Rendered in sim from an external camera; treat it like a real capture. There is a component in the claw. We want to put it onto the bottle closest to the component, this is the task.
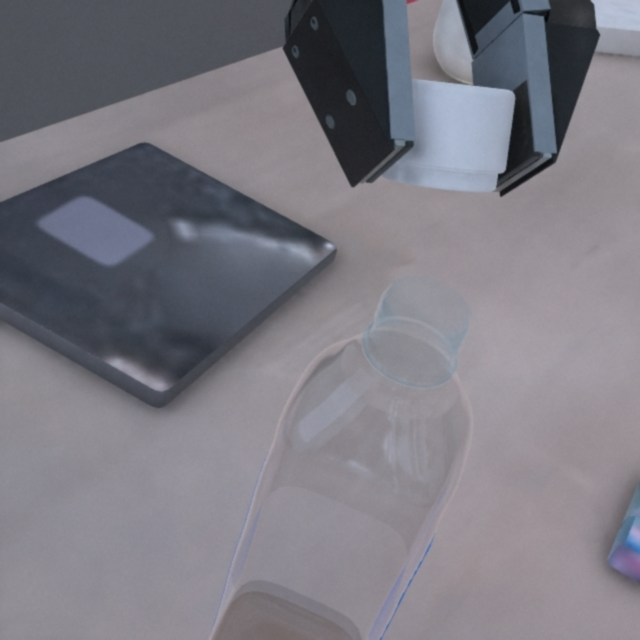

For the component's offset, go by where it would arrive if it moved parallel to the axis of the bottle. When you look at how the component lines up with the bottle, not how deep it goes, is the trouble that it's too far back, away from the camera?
No
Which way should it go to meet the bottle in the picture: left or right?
Right
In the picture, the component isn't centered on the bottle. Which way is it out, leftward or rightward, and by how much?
Leftward, 10 mm
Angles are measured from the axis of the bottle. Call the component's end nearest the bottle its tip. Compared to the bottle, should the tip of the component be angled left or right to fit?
Left.
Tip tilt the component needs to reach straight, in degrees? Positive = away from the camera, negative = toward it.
+23.4°
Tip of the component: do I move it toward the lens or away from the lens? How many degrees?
Away from the lens, 23.4°
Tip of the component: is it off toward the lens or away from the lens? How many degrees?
Toward the lens, 23.4°
